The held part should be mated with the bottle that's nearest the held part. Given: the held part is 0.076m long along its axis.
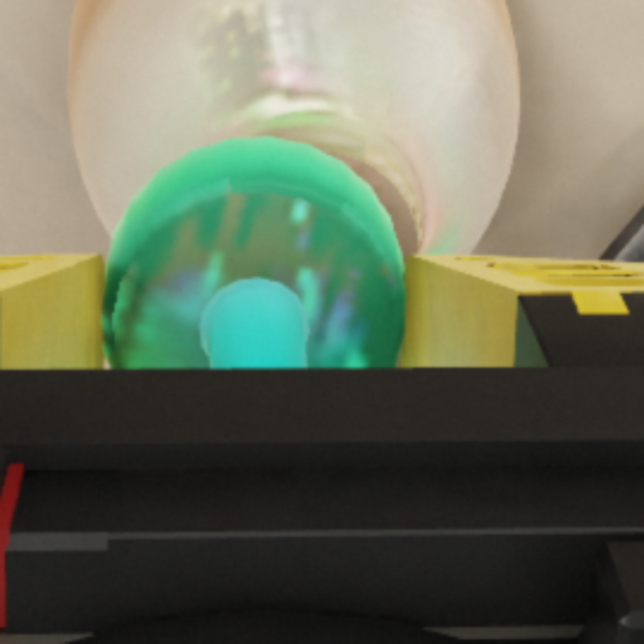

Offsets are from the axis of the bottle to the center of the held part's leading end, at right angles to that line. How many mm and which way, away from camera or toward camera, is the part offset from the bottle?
2.9 mm toward the camera.

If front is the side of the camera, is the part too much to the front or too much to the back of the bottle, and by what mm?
Too much to the front, 2.9 mm.

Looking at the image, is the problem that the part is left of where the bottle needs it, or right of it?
It's left of it.

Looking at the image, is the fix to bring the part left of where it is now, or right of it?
The fix is to bring it right.

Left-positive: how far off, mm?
6.8 mm
